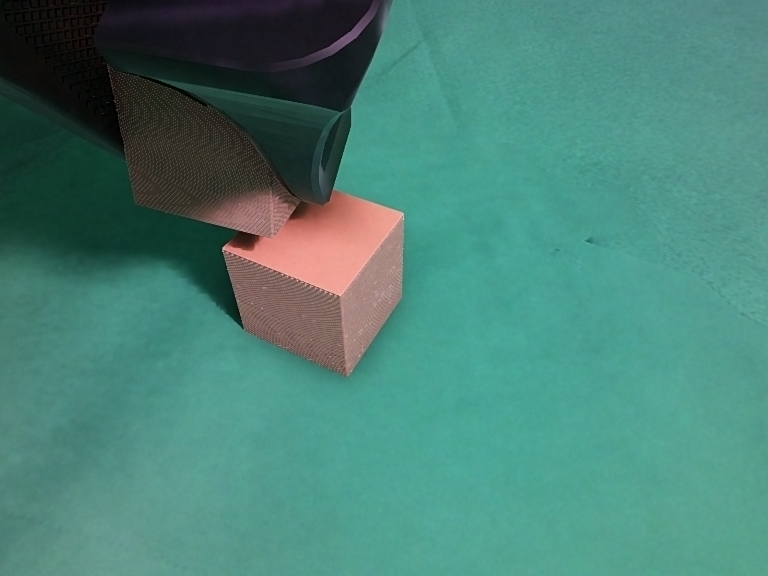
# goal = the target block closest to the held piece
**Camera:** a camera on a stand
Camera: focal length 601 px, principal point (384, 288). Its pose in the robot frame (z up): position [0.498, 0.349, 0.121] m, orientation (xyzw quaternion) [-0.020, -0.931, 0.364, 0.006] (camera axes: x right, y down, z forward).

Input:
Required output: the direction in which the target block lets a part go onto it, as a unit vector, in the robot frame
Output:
[0.00, 0.00, -1.00]

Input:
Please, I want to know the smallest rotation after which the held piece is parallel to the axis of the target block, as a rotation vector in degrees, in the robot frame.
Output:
[-7, 6, 0]
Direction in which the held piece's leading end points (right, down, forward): [-0.10, 0.76, 0.65]

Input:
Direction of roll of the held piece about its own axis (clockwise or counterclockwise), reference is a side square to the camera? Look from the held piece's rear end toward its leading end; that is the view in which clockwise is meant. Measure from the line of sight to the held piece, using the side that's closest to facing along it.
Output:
Clockwise
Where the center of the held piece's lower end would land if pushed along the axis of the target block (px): (242, 218)
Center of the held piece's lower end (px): (235, 187)

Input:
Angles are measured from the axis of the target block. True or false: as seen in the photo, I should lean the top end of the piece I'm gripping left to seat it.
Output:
True

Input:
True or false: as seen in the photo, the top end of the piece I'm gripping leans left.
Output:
False

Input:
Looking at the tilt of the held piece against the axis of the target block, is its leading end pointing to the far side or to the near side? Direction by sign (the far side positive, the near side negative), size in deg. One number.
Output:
-5.3

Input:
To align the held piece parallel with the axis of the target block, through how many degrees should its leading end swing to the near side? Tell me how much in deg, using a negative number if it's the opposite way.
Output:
-5.3

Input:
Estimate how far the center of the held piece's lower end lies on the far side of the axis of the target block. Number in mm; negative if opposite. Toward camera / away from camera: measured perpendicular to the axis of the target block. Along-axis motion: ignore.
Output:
7.9

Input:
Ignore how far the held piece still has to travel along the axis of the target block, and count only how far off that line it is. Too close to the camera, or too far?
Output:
Too far.

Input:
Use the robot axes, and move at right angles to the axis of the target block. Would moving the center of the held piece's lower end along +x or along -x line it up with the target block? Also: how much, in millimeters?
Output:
-x, 17.0 mm
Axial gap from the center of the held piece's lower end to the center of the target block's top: 9.0 mm

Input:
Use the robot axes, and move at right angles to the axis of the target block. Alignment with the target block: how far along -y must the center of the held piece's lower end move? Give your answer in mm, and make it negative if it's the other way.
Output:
-4.8
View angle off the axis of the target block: 48.6°
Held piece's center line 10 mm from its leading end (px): (232, 145)

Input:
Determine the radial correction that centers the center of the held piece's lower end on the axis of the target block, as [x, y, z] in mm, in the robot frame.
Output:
[-17.0, 4.8, 0.0]

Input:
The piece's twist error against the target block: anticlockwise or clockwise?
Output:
The twist error is anticlockwise.

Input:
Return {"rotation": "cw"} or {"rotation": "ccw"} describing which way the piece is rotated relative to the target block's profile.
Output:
{"rotation": "ccw"}
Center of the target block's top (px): (315, 229)

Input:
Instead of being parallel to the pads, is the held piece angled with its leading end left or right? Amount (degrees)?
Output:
Right, 0.3°
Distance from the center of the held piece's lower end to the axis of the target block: 17.7 mm
